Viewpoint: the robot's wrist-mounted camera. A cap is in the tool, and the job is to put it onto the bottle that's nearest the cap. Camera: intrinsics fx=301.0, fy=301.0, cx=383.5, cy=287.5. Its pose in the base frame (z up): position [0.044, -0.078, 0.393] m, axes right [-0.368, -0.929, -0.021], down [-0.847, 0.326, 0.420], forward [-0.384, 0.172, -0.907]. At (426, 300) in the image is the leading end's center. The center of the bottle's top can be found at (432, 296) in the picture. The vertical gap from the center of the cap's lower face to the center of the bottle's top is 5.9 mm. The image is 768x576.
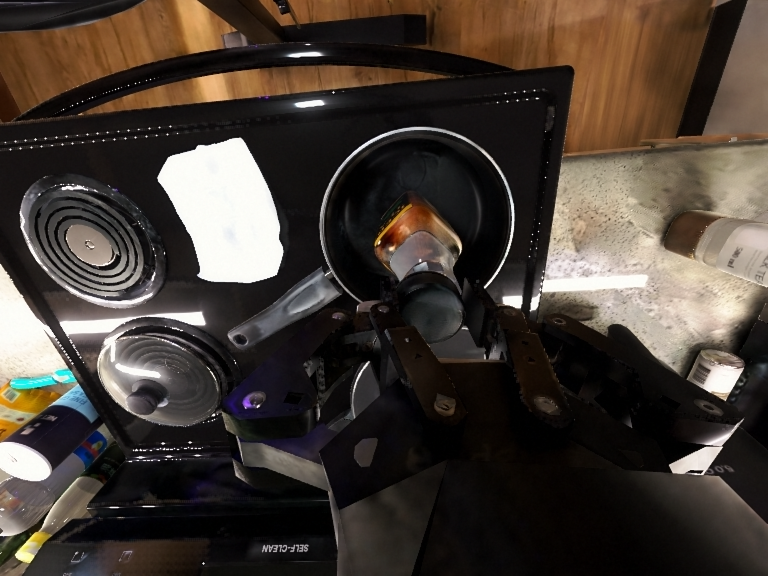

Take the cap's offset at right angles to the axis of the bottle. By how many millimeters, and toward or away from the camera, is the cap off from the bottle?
1.7 mm toward the camera.

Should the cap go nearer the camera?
No

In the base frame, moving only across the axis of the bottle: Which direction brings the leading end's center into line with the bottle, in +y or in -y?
-y

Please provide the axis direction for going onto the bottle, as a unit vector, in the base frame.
[0.00, 0.00, -1.00]

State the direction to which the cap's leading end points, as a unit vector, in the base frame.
[0.01, 0.01, -1.00]
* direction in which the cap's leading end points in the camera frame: [0.01, -0.43, 0.90]
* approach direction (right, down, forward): [0.02, -0.42, 0.91]
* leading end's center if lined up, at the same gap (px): (434, 300)
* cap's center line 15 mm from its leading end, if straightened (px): (429, 312)
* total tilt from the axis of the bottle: 1°
